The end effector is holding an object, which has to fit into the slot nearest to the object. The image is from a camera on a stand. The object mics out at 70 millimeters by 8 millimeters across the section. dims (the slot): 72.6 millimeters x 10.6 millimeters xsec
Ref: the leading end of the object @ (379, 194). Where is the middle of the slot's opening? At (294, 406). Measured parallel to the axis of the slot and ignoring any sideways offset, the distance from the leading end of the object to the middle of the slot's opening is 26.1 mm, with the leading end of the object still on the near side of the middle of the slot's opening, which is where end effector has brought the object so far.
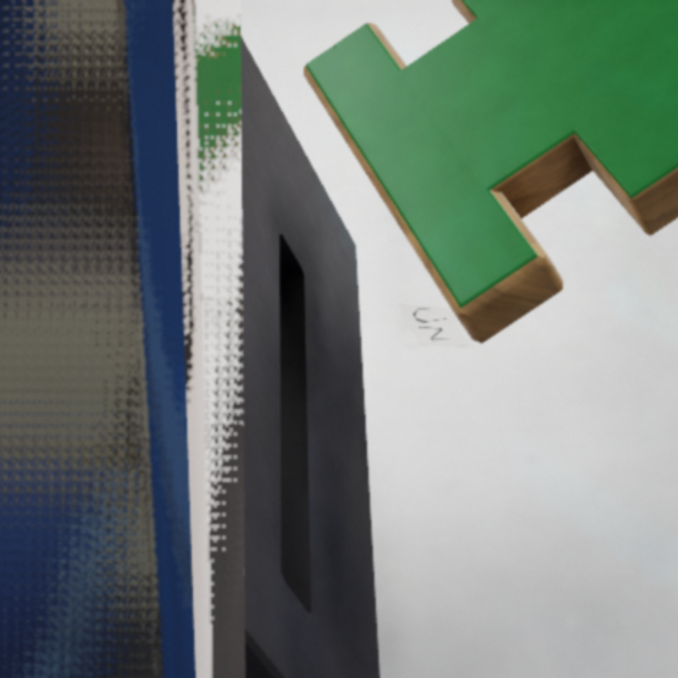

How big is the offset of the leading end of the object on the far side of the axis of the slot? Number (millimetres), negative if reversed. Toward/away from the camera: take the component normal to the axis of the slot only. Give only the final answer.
-14.0
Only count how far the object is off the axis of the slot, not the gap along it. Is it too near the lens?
Yes
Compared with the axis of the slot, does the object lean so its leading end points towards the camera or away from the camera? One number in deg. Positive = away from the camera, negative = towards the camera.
-9.5
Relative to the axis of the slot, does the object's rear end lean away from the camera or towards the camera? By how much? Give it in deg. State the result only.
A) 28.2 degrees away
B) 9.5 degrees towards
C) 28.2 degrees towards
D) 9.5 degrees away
D
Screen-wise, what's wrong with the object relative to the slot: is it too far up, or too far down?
It's too far up on the screen.
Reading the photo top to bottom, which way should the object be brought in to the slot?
Toward the bottom
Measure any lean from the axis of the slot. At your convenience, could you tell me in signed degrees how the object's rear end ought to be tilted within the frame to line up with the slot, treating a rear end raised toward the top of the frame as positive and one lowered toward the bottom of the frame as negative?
-16.2°
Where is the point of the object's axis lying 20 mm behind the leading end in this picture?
(495, 116)
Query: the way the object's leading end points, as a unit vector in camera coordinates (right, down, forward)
[-0.83, 0.55, 0.06]
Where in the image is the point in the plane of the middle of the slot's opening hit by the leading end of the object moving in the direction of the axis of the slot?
(214, 249)
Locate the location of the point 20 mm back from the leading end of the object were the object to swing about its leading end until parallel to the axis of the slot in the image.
(511, 150)
